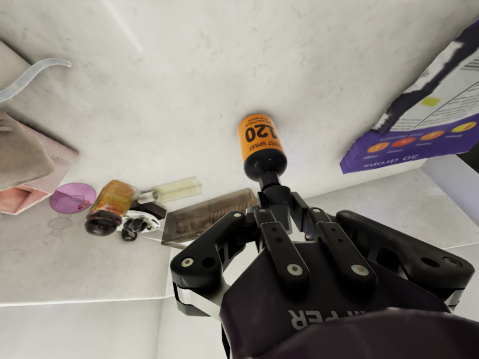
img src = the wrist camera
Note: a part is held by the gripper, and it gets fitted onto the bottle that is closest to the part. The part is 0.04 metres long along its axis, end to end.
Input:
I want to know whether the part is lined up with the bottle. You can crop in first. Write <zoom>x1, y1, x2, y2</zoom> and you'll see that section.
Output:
<zoom>220, 140, 320, 240</zoom>
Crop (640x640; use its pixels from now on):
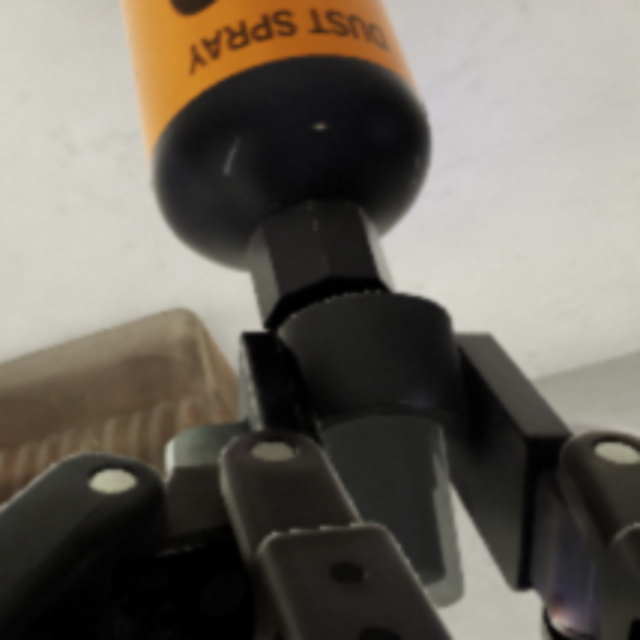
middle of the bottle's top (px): [329, 313]
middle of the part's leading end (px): [362, 329]
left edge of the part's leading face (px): [277, 341]
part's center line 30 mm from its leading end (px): [391, 527]
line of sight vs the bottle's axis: 59.4°
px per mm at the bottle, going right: 6.7
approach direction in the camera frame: [-0.12, -0.80, 0.59]
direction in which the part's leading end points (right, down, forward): [-0.02, -0.87, 0.50]
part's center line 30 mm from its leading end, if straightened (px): [417, 517]
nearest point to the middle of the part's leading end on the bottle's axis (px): [334, 330]
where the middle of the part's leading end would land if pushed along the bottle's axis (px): [357, 312]
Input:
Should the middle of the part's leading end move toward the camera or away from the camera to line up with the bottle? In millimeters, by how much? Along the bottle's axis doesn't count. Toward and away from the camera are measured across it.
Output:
toward, 2 mm
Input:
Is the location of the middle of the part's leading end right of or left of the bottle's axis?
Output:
right
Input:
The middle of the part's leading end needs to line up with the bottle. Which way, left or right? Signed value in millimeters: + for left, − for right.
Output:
+4
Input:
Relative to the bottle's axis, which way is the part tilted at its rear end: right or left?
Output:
left
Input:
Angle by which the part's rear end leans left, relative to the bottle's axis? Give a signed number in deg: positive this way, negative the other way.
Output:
+7.2
